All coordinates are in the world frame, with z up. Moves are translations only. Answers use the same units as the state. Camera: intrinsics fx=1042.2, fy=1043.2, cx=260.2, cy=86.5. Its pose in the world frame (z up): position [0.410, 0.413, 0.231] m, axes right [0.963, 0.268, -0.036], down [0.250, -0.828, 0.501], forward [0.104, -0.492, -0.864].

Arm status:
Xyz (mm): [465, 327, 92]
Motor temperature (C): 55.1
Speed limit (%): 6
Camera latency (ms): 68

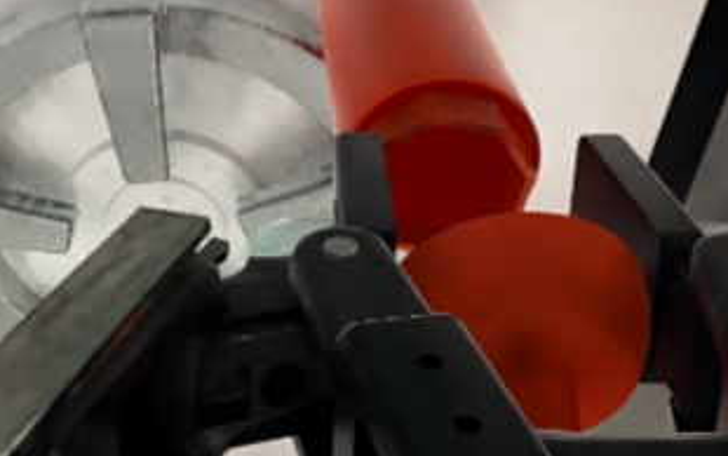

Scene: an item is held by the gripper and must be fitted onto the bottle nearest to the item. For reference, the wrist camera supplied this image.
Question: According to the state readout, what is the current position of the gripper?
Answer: [465, 327, 92]

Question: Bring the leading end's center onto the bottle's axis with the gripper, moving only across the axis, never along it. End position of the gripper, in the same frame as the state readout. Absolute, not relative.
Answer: [463, 320, 92]
